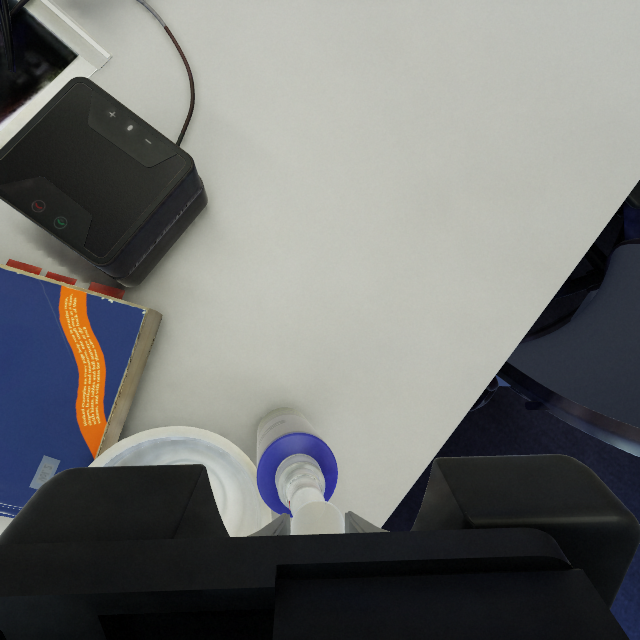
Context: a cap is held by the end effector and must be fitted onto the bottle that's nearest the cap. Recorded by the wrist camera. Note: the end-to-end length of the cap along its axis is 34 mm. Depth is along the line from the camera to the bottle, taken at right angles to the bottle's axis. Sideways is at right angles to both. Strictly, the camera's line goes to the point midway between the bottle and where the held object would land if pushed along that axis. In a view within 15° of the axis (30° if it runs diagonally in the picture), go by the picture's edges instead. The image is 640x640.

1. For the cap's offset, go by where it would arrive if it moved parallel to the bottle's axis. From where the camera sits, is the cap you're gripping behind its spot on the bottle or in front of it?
In front
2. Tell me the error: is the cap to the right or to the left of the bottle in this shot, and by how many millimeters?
To the right, 0.9 millimeters
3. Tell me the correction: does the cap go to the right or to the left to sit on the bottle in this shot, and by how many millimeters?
To the left, 0.9 millimeters
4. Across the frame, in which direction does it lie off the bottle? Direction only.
right
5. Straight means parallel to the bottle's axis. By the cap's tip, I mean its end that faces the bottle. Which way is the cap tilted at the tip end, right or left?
Right
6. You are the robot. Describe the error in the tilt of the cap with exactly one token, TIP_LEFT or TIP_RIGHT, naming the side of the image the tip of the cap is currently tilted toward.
TIP_RIGHT
